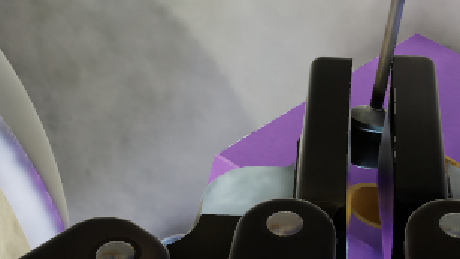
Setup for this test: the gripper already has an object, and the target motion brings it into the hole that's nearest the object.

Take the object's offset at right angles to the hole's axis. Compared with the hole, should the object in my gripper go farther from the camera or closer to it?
It should go farther from the camera.

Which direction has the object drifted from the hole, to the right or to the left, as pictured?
It has drifted to the left.

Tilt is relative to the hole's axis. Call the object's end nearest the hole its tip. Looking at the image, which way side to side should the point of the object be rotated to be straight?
Left

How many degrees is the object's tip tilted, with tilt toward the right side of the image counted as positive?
6°

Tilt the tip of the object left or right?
Left

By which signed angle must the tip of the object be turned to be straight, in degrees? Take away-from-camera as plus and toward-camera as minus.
+8°
